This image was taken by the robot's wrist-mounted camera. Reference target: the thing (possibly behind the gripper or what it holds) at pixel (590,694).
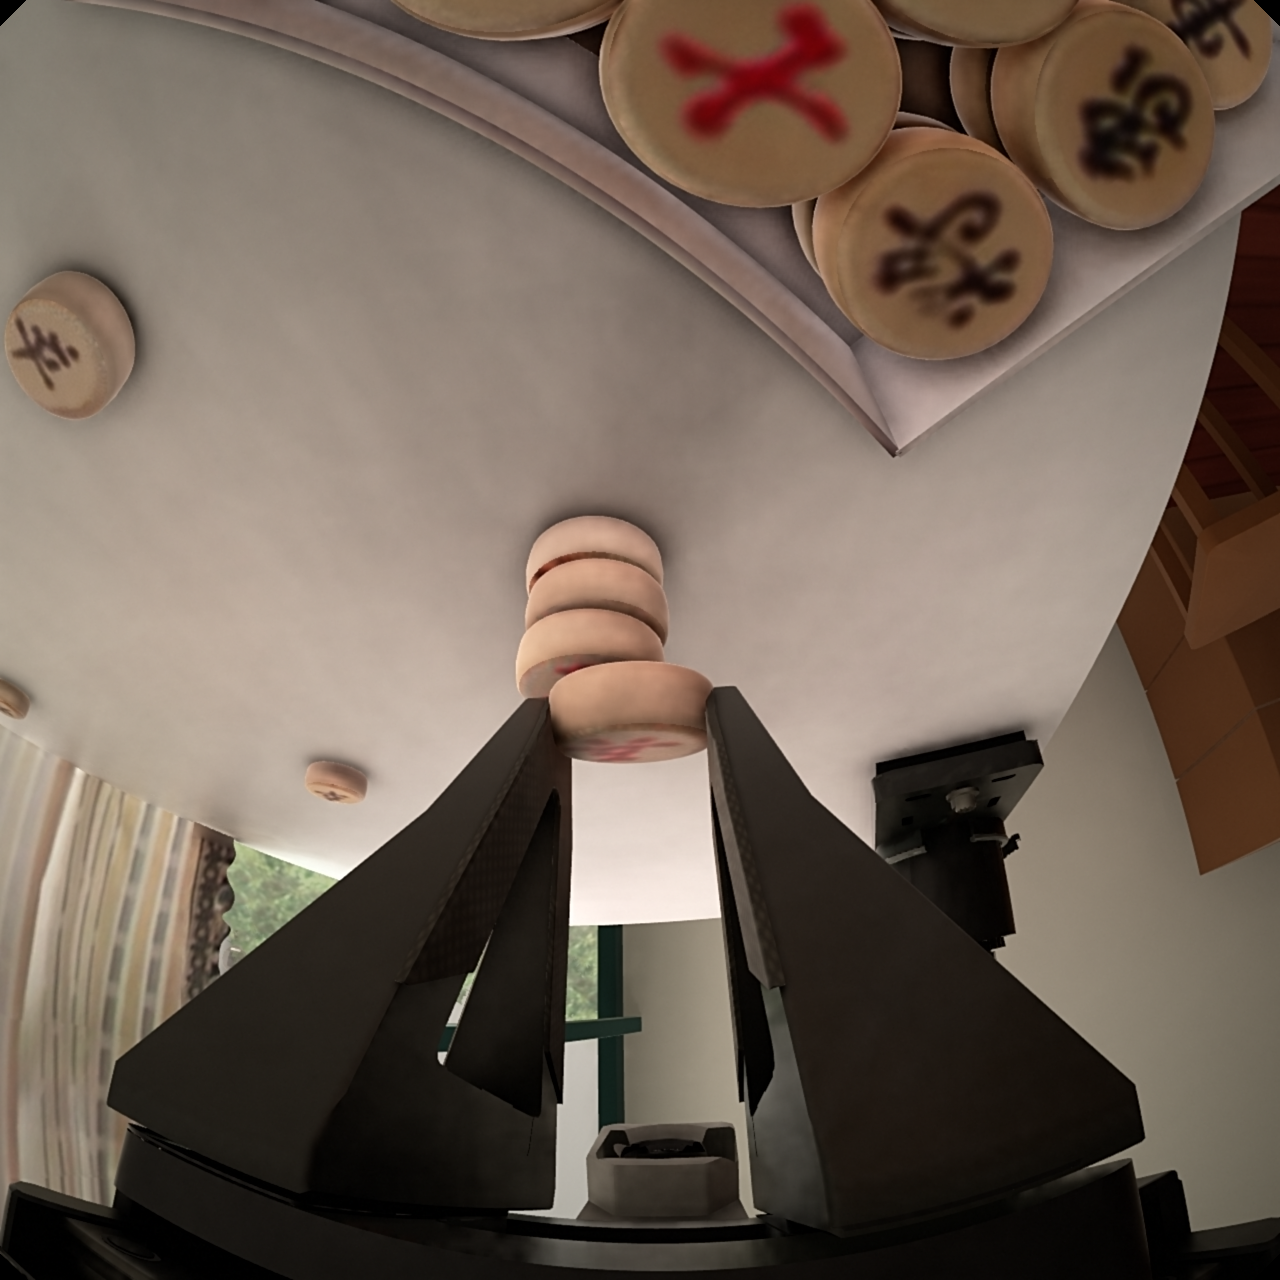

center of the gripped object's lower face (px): (631, 687)
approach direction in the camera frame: [-0.01, -0.84, 0.55]
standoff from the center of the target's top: 4 mm
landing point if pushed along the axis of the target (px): (631, 668)
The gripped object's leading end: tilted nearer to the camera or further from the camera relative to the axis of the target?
nearer
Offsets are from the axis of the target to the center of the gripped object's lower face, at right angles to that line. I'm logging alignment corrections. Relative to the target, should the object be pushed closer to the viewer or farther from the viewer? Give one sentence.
It should be pushed farther from the viewer.
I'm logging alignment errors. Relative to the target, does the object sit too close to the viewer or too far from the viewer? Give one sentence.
It sits too close to the viewer.
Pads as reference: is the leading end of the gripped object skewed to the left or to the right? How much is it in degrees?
0 degrees
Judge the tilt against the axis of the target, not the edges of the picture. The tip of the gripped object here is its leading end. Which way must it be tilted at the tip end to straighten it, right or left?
right
